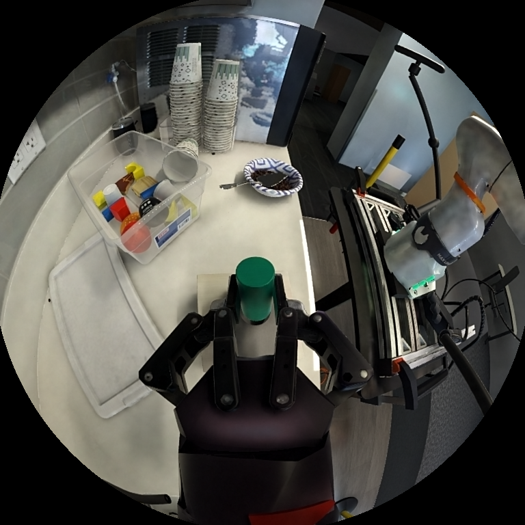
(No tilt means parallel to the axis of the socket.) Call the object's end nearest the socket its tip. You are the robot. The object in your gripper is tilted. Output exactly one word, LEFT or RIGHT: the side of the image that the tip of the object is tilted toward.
RIGHT
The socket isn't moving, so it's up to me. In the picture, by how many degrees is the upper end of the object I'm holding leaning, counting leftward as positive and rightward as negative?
10°
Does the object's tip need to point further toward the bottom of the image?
No
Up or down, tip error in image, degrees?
Down 13°
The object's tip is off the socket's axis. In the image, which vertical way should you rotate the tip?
Up
